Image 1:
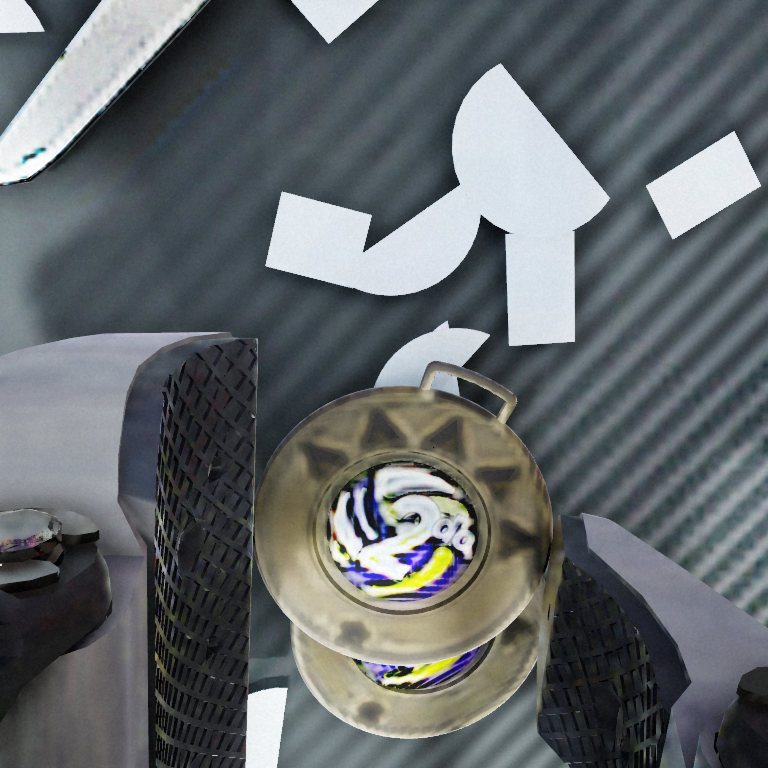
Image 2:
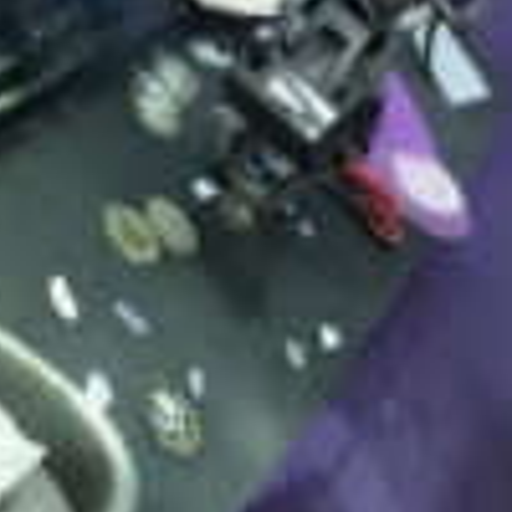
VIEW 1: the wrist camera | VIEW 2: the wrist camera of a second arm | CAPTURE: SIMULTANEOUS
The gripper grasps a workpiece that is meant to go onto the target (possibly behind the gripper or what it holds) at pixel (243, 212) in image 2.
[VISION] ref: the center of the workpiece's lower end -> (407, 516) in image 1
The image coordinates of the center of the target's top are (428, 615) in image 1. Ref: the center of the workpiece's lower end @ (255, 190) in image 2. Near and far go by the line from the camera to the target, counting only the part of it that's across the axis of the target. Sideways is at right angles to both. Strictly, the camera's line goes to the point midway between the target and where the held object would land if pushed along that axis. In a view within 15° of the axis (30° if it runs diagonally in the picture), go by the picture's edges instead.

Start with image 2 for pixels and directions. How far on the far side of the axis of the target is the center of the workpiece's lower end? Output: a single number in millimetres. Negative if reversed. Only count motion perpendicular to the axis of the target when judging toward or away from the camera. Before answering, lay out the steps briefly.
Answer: Image 2: leading end at (255, 190), target at (243, 212)
Image 1: leading end at (407, 516), target at (428, 615)
Let g be the gap along the axis, d the offset away from image 2's camera, and s the offset downward in image 2
s ≈ -3.2 mm
In image 2 it looks 15.2 mm out along the axis: 0.89 g + 0.45 d = 15.2
In image 1 it looks -12.2 mm out along the axis: 0.52 g - 0.83 d + 0.22 s = -12.2
Solving: g = 7.7 mm, d = 18.6 mm
Final answer: 18.6
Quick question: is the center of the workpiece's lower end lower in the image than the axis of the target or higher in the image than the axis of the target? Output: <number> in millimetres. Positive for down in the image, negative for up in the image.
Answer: -3.2
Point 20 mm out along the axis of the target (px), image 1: (460, 702)
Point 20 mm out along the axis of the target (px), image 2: (261, 191)
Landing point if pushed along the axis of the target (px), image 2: (248, 199)
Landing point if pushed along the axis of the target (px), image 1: (398, 494)
